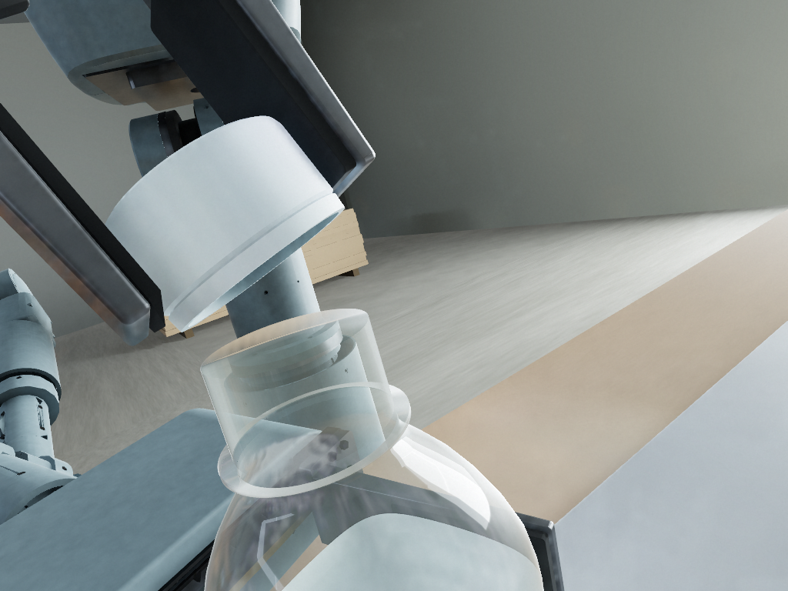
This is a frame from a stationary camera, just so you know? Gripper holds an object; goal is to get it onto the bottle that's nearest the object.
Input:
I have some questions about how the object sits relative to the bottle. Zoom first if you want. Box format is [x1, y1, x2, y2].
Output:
[100, 100, 470, 470]
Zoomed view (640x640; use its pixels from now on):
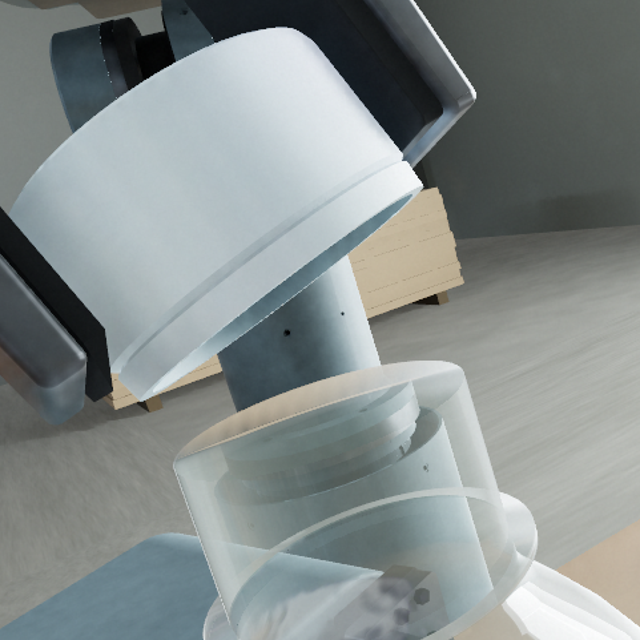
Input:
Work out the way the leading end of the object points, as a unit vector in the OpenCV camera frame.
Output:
[0.61, 0.78, 0.14]
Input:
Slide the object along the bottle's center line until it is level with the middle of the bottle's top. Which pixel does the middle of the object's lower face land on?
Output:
(326, 411)
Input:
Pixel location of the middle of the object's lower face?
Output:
(287, 291)
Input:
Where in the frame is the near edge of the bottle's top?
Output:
(336, 453)
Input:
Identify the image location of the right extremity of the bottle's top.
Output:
(461, 366)
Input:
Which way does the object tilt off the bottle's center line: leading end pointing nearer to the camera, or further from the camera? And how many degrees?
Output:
9° nearer
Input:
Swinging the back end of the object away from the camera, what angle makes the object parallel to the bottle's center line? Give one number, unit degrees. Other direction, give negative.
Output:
-9
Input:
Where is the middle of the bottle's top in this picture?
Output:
(322, 412)
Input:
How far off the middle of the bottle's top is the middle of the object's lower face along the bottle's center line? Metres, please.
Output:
0.0141 m
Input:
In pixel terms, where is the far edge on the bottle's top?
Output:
(313, 382)
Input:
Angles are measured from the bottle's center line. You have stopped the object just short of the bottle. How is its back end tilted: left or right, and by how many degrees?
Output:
Left, 21°
